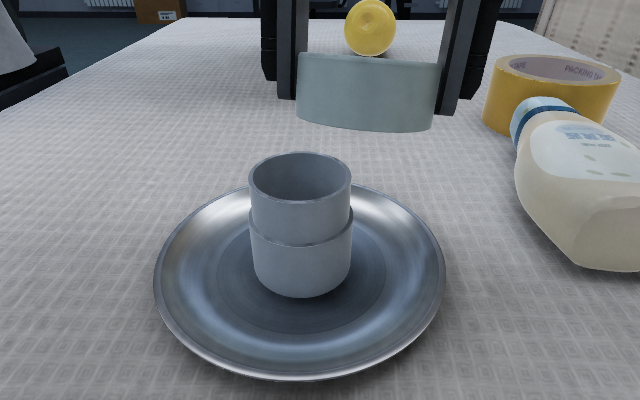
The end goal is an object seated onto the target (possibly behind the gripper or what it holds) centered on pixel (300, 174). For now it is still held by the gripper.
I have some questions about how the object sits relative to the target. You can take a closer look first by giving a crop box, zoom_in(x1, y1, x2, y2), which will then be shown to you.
zoom_in(190, 0, 550, 360)
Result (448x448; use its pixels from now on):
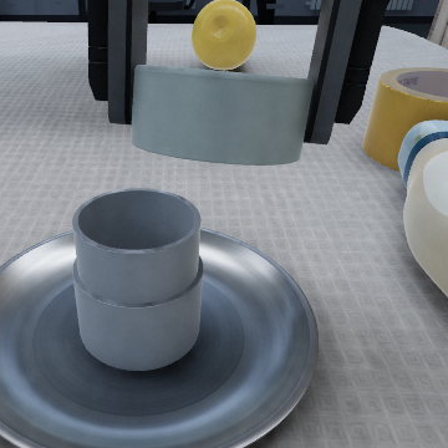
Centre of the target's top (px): (136, 216)
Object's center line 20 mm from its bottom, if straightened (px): (219, 82)
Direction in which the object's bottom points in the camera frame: [-0.08, 0.93, 0.35]
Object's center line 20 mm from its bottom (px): (222, 79)
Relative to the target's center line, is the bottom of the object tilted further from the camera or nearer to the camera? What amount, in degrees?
Nearer, 14 deg
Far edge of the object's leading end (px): (207, 137)
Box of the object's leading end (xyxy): [130, 135, 300, 165]
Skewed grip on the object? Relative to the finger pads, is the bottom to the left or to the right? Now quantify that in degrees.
0 deg
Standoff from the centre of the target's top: 28.1 mm
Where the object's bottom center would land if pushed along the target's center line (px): (208, 226)
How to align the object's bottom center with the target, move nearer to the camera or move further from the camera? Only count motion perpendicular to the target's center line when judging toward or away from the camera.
Further
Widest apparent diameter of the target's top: 128 px
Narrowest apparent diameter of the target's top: 64 px
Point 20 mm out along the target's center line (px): (135, 163)
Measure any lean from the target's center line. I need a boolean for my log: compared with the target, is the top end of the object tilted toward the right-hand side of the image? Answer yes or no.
yes
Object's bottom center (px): (214, 148)
